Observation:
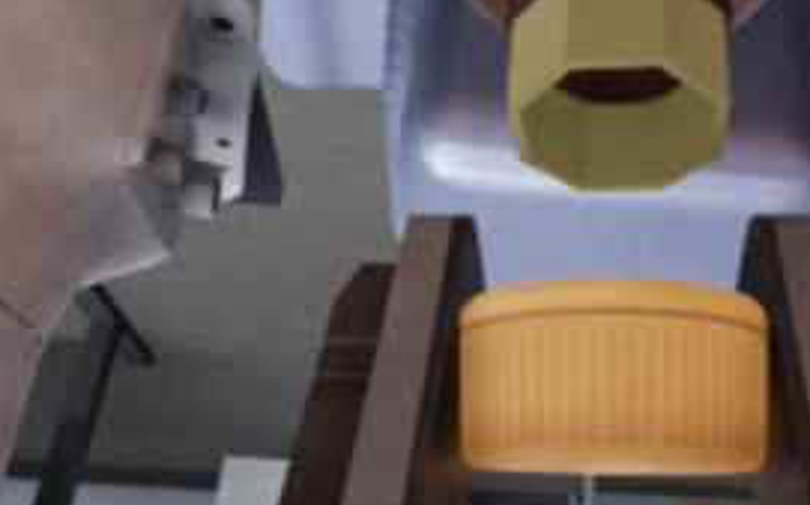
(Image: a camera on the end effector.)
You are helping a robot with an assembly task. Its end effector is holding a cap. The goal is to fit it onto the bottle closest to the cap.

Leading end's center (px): (612, 311)
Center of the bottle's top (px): (618, 132)
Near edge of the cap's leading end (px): (611, 271)
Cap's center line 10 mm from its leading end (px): (611, 406)
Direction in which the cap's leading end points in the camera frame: [0.02, -0.97, 0.25]
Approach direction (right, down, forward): [0.03, -0.89, 0.46]
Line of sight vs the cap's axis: 77 degrees
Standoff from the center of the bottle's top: 21.9 mm
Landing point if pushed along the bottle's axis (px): (613, 142)
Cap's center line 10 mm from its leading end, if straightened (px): (611, 401)
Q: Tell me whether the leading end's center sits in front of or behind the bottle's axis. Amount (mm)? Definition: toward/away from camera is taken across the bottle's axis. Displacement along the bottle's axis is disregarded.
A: 2.0 mm behind
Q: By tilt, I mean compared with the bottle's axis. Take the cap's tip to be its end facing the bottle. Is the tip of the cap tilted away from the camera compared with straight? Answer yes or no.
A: no
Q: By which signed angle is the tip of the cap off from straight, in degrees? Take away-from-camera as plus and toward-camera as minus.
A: -13°
